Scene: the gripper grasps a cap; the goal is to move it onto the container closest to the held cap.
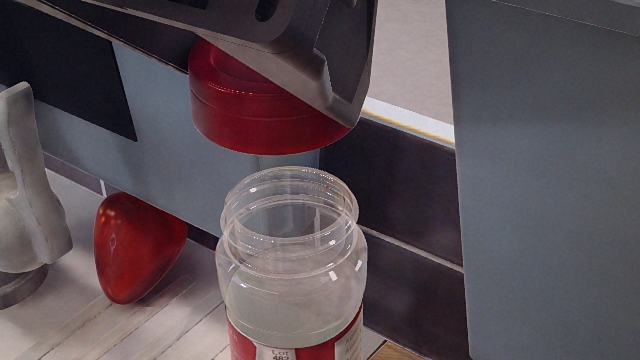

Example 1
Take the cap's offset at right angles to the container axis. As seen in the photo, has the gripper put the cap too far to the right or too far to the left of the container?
It has put it too far to the left.
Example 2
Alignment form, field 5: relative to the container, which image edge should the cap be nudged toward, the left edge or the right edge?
Right edge
